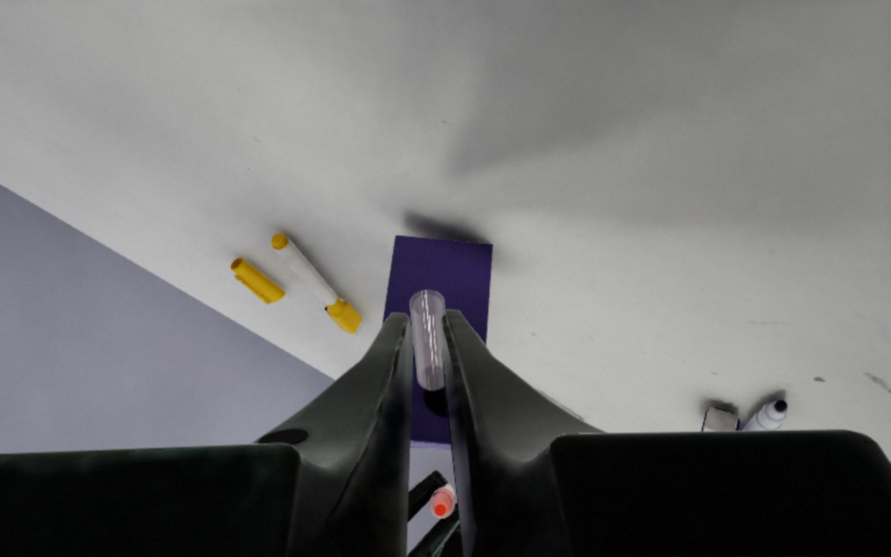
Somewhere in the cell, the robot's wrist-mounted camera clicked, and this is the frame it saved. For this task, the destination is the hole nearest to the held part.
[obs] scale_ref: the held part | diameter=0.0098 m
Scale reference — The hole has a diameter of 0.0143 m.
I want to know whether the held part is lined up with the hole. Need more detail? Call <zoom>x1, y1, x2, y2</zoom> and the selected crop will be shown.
<zoom>320, 290, 500, 470</zoom>
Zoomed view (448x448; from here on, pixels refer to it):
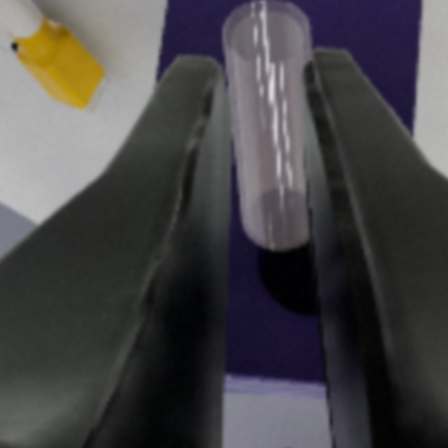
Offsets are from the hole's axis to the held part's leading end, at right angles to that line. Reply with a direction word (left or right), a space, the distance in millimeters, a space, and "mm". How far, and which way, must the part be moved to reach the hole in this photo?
right 4.1 mm
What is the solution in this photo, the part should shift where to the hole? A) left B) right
B
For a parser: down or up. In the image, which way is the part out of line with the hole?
up
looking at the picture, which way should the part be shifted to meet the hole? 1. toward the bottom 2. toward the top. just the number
1
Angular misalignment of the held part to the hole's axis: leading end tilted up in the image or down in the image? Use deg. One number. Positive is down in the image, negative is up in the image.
21
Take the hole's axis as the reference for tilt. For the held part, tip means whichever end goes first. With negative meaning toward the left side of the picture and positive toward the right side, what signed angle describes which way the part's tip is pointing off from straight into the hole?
+3°
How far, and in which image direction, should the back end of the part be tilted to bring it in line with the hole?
3° to the right
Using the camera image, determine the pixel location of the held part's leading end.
(281, 216)
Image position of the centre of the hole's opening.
(313, 258)
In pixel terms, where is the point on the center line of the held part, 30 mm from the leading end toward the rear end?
(268, 58)
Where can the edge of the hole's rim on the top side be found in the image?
(313, 201)
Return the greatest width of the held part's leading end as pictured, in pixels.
79 px
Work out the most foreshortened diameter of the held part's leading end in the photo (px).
66 px
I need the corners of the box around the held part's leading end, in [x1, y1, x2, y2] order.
[242, 184, 321, 250]
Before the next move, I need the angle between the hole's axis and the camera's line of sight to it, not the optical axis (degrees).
11°
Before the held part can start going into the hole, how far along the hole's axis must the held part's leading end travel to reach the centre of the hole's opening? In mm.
Hard to tell from nearly end-on: roughly 3 to 21 mm. A side view would help.
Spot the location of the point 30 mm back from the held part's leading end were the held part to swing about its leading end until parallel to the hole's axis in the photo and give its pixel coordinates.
(281, 152)
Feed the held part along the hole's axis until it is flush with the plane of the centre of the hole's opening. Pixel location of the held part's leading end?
(281, 225)
